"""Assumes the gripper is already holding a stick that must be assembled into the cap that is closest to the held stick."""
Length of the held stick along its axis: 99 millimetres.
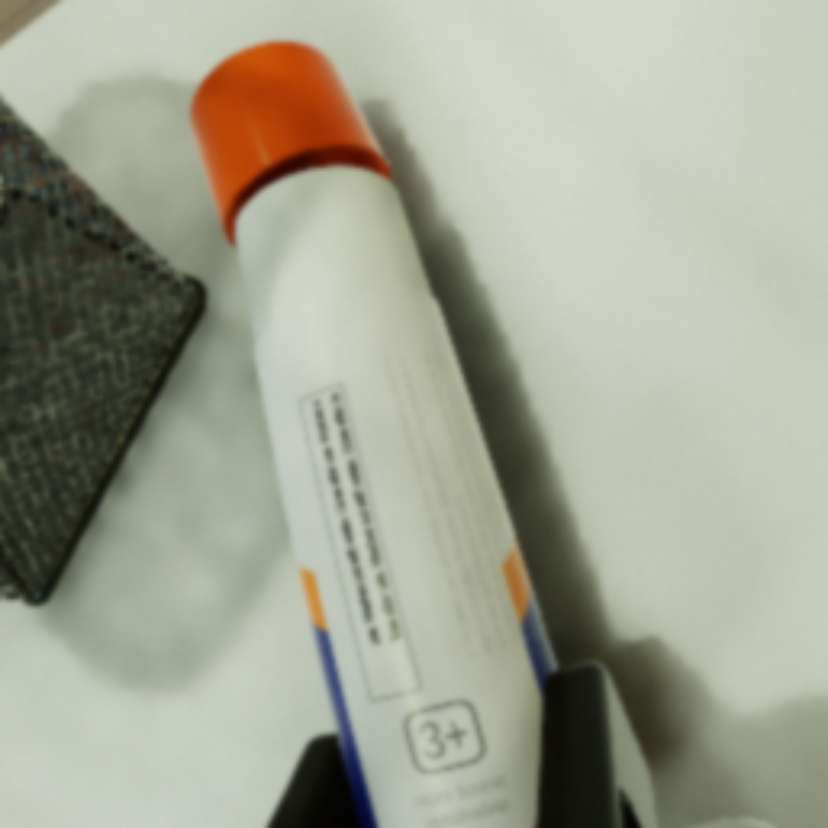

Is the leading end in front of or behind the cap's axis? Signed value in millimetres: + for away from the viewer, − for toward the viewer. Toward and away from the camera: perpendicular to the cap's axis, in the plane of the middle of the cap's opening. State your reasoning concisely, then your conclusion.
Leading end at (318, 221), cap at (310, 207)
Gap along the axis ≈ 4.8 mm
Pushed straight in, it lands at (307, 196)
Its miss has a component of 10.8 px toward the viewer
Scale that way ≈ 3.81 px/mm
Offset = 10.8 / 3.81 = 2.8 mm
Answer: -2.8
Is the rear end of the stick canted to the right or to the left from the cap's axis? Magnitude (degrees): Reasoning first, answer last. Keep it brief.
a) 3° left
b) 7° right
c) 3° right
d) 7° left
Leading end at (318, 221)
50 mm back along its center line: (406, 555)
If it were straight, that would be at (457, 538)
The difference has a component of 53.1 px to the left
At about 8.43 px/mm, that's 53.1 / 8.43 = 6.3 mm
Its rear end leans asin(6.3 / 50) = 7° that way, so its leading end points to the right
Answer: d
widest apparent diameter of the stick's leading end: 168 px
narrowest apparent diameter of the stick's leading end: 95 px
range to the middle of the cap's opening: 12.0 cm
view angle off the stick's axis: 56°
